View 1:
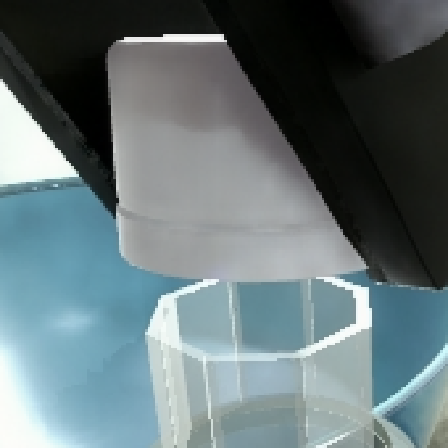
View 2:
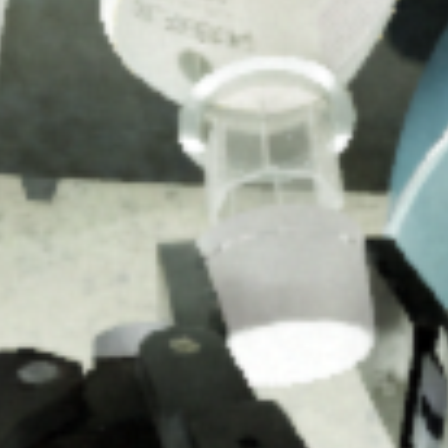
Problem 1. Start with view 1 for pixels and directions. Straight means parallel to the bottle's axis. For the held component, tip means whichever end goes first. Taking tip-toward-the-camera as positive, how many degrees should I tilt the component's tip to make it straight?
-6 degrees
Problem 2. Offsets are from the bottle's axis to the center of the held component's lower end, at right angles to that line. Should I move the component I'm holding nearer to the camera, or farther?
I should move it nearer.
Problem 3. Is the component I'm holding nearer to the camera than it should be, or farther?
It's farther than it should be.
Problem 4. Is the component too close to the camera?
No.
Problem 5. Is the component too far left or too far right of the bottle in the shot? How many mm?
Right, 1 mm
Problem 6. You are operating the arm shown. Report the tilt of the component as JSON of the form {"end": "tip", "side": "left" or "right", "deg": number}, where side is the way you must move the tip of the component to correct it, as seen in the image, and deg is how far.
{"end": "tip", "side": "right", "deg": 2}
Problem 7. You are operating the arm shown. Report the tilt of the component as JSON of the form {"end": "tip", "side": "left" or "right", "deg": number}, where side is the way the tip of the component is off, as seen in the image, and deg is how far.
{"end": "tip", "side": "left", "deg": 2}
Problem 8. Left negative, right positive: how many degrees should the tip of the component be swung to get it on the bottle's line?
2°
